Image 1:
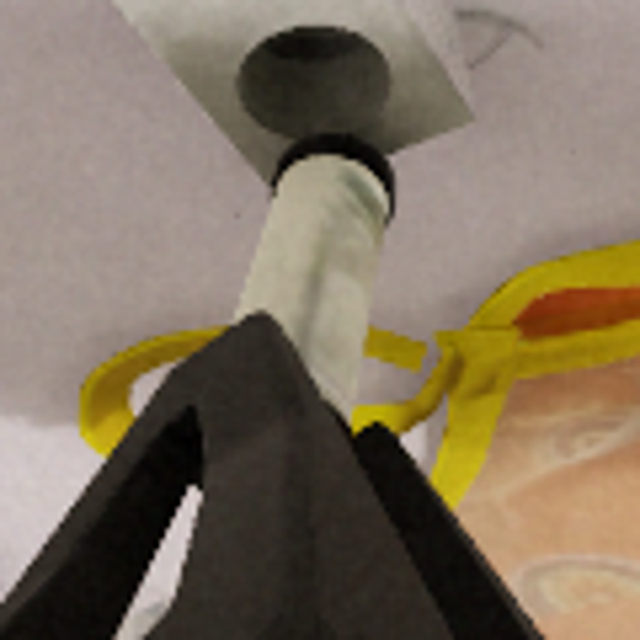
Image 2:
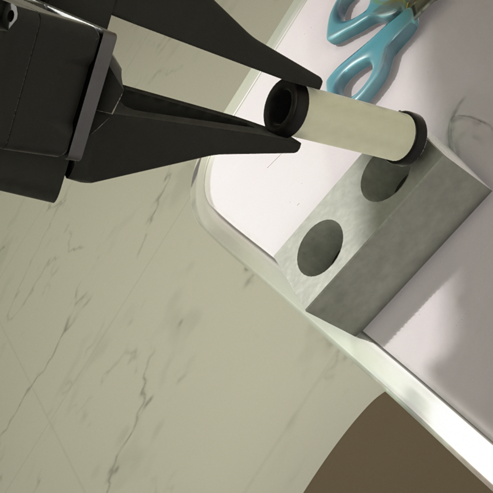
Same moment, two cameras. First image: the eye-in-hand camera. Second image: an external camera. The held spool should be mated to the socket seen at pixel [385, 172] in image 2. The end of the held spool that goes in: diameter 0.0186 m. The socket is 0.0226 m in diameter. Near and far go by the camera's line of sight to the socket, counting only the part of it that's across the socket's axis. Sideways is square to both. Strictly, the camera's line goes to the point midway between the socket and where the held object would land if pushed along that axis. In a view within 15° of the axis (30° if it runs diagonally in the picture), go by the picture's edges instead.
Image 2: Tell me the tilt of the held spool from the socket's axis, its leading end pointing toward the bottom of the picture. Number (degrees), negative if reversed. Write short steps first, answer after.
Leading end at (408, 140)
50 mm back along its center line: (291, 104)
If it were straight, that would be at (308, 66)
The difference has a component of 41.2 px toward the bottom of the picture
At about 3.27 px/mm, that's 41.2 / 3.27 = 12.6 mm
Its tail end leans asin(12.6 / 50) = 15° that way, so its leading end points toward the top of the picture
Answer: -15
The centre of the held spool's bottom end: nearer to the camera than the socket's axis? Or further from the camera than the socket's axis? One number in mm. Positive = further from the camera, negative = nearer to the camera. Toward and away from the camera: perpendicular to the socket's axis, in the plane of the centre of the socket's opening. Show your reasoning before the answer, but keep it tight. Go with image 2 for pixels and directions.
Image 2: leading end at (408, 140), socket at (385, 172)
Image 1: leading end at (336, 182), socket at (314, 85)
Let g be the gap along the axis, d the offset away from image 2's camera, and s the offset downward in image 2
s ≈ -13.8 mm
In image 2 it looks -0.1 mm out along the axis: 0.77 g + 0.64 d + 0.02 s = -0.1
In image 1 it looks 14.7 mm out along the axis: 0.68 g - 0.41 d - 0.61 s = 14.7
Solving: g = 5.5 mm, d = -6.3 mm
Answer: -6.3
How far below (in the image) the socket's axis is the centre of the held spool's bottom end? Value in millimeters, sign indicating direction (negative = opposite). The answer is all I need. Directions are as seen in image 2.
-13.8
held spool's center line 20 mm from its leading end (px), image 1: (316, 272)
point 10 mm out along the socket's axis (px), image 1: (317, 134)
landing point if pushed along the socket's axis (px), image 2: (418, 147)
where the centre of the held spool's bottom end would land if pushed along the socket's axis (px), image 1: (334, 156)
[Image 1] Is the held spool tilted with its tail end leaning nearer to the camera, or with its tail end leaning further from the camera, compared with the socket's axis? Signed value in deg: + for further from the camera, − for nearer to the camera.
-11
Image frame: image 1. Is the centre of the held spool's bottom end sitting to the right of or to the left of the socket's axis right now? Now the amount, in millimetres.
2.3 mm right
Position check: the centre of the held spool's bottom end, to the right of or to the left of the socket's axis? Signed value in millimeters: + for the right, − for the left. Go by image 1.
2.3
